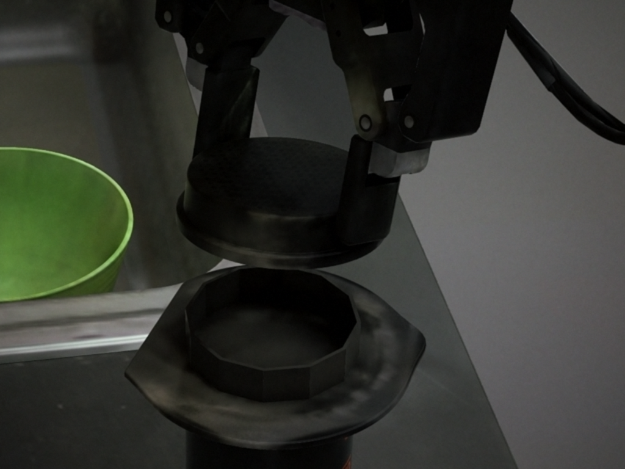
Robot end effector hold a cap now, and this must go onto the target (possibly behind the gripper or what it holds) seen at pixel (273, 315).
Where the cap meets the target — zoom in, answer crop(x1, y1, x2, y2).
crop(140, 120, 450, 430)
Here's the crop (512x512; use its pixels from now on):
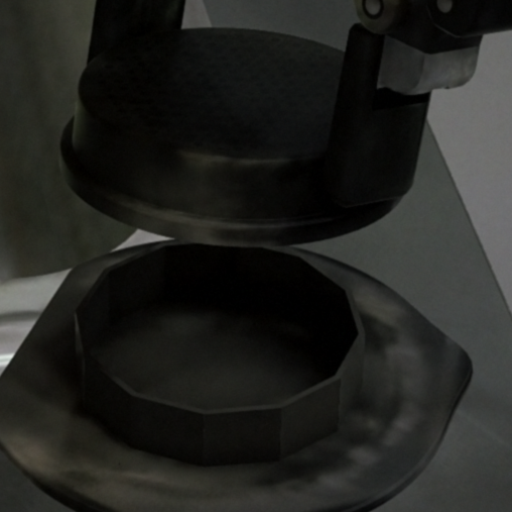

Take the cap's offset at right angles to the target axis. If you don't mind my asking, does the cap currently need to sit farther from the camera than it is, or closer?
closer

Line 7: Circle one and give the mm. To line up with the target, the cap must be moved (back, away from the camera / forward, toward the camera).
Forward, toward the camera, 3.3 mm

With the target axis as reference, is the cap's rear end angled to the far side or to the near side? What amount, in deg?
Far side, 9 degrees

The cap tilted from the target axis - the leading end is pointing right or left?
Left

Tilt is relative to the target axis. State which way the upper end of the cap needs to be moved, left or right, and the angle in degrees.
Left, 2 degrees

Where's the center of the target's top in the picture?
(220, 322)

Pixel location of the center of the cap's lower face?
(234, 168)

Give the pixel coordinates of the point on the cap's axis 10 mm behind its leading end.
(236, 125)

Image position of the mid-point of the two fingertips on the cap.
(241, 163)

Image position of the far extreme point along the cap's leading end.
(235, 94)

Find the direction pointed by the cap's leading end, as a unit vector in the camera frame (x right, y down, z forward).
[-0.06, 0.89, 0.45]

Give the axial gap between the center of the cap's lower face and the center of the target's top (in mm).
38.7 mm

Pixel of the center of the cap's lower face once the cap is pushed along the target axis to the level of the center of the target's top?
(229, 313)
